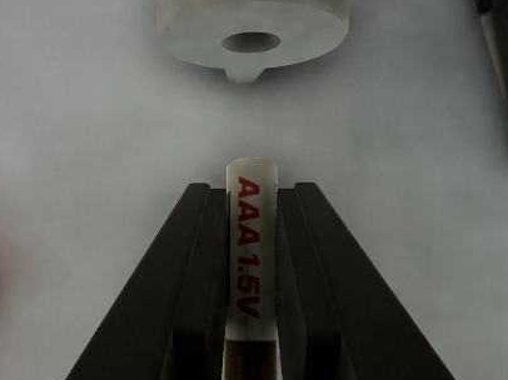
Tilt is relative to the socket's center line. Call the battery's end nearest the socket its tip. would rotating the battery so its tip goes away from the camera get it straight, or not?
no
